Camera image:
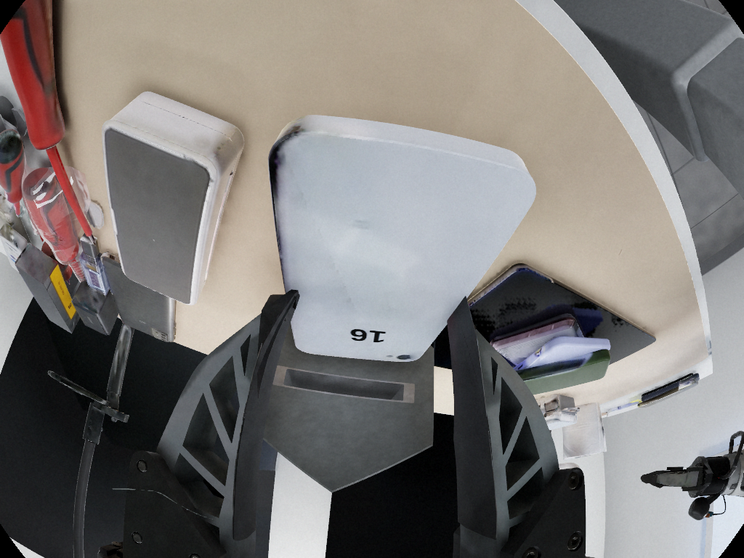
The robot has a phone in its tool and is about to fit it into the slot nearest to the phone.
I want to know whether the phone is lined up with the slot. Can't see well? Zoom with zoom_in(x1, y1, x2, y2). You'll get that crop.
zoom_in(130, 120, 530, 520)
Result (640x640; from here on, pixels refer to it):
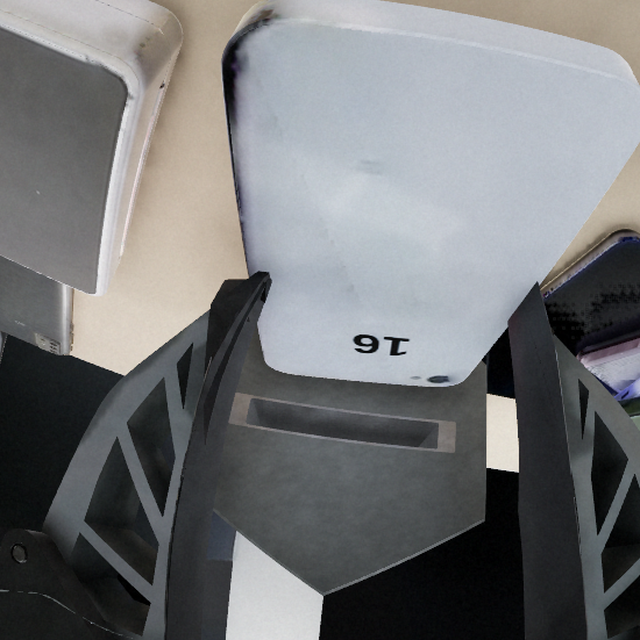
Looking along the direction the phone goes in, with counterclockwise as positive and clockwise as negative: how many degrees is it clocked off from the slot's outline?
3°
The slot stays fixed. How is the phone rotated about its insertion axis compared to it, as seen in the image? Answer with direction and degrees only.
counterclockwise 3 degrees
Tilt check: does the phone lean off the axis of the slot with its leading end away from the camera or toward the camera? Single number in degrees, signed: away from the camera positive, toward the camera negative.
0
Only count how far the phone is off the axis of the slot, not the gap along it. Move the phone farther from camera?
No
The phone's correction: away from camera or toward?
Toward the camera.
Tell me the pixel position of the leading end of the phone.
(364, 369)
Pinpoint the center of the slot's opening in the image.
(343, 425)
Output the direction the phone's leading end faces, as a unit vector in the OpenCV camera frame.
[-0.14, 0.56, 0.81]
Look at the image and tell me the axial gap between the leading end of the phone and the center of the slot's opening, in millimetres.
9
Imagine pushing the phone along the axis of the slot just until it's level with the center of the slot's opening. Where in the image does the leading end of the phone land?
(361, 380)
